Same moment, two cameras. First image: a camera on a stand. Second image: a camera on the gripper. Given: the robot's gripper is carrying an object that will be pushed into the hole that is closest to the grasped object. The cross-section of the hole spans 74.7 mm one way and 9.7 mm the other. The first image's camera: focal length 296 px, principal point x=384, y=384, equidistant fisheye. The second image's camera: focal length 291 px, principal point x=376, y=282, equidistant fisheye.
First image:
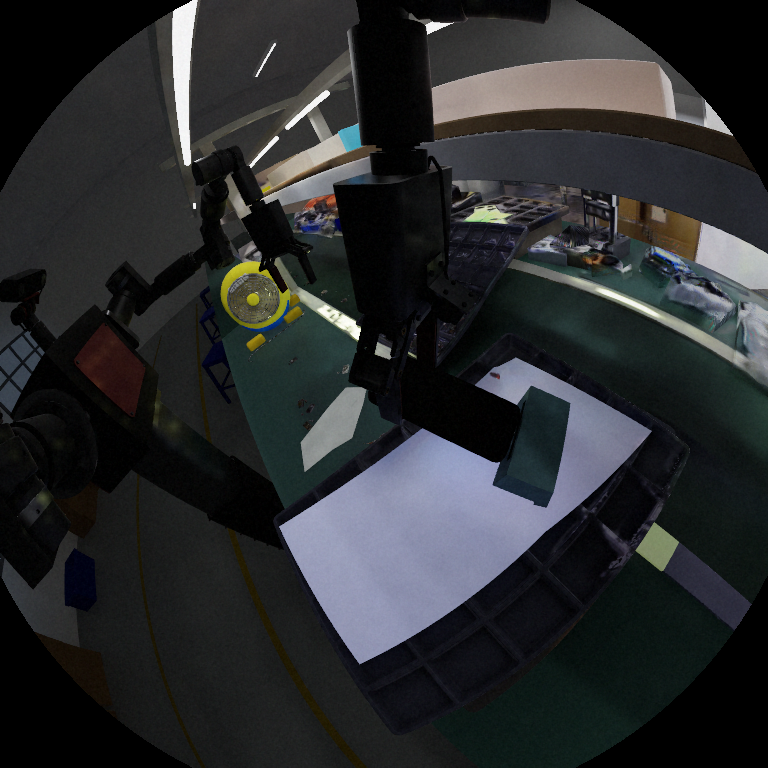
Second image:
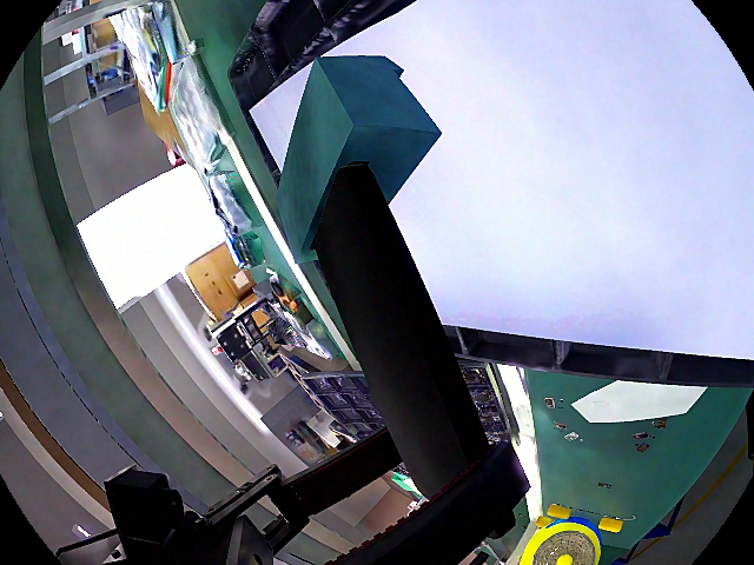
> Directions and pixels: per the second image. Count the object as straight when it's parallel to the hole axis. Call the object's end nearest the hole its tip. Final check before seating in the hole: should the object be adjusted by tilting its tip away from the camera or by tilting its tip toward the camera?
It should be adjusted by tilting its tip 5° away from the camera.
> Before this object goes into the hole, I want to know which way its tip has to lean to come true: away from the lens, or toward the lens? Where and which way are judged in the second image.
Away from the lens
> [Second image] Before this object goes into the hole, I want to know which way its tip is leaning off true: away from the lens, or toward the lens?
Toward the lens
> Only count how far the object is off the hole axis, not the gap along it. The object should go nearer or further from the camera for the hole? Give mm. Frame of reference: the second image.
Further, 13.3 mm.
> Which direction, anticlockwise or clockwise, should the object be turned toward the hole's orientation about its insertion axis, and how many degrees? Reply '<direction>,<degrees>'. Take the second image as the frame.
clockwise,7
